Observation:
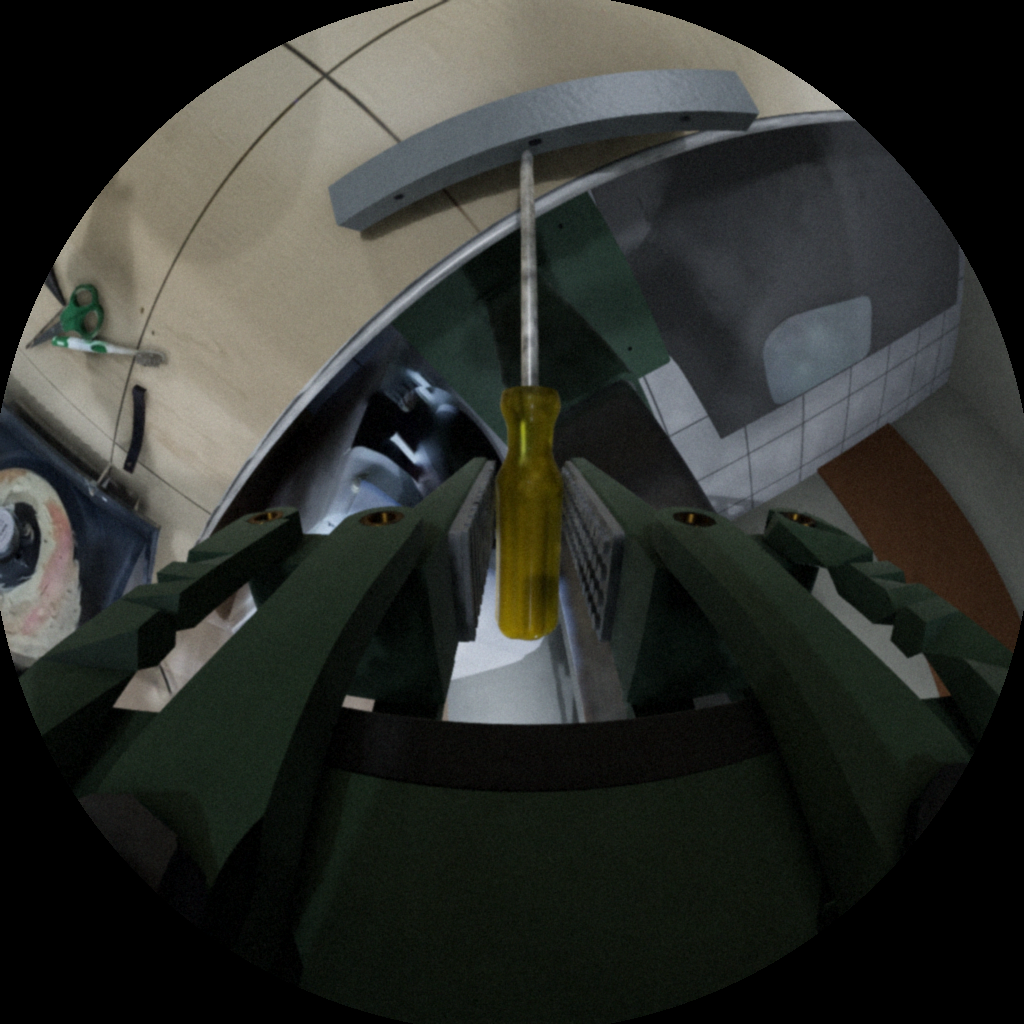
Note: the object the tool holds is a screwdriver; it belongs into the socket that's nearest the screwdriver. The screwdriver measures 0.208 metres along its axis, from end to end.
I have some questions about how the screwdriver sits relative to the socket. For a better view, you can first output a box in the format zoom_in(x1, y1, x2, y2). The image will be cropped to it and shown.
zoom_in(480, 100, 580, 200)
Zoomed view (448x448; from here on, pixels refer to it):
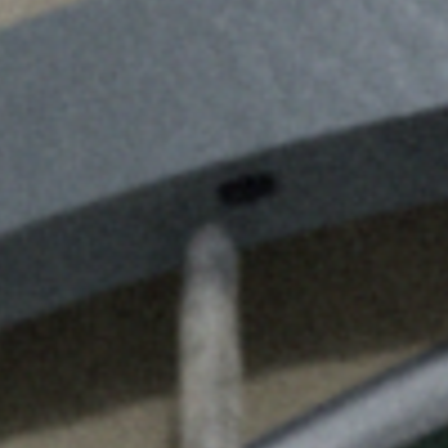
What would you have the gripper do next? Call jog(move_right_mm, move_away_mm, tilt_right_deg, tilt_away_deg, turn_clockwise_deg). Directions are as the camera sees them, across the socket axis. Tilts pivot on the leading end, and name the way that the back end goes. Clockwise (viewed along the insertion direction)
jog(4.9, -1.4, 10, 22, 0)
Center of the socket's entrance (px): [248, 189]
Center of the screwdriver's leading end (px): [212, 225]
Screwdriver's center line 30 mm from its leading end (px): [216, 397]
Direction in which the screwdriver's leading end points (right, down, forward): [0.01, -1.00, -0.09]
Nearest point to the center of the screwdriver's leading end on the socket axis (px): [256, 207]
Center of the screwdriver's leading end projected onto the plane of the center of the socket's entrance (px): [205, 207]
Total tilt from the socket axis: 25°
